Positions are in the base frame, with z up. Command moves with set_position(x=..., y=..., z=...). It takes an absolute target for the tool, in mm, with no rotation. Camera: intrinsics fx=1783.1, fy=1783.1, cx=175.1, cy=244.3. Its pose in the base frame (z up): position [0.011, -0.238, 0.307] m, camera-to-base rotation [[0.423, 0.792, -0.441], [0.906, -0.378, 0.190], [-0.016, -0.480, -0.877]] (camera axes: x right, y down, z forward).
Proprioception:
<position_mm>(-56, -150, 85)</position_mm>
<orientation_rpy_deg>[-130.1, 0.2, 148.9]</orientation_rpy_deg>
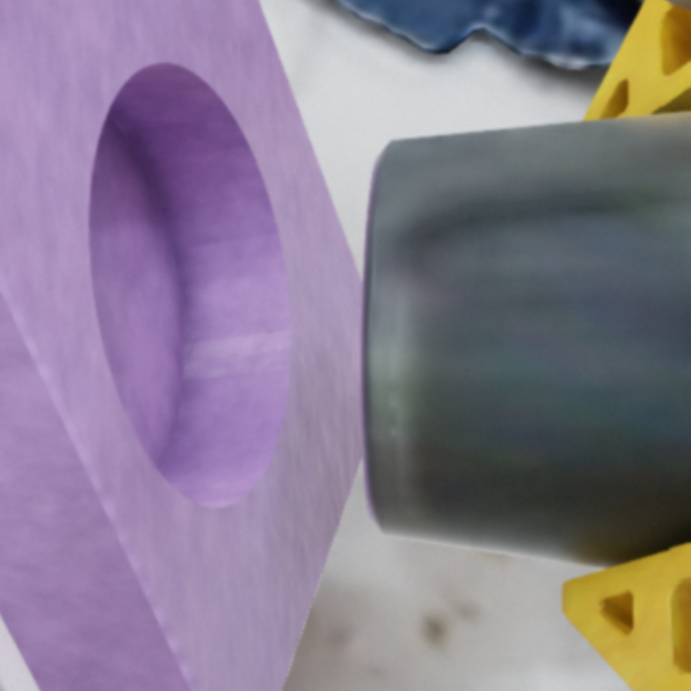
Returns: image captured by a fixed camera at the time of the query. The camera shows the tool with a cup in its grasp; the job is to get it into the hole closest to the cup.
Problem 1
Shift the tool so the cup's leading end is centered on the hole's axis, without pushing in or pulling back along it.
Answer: set_position(x=-62, y=-154, z=98)
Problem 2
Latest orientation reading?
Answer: [-130.1, 0.2, 148.9]
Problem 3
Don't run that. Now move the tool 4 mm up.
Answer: set_position(x=-56, y=-150, z=89)
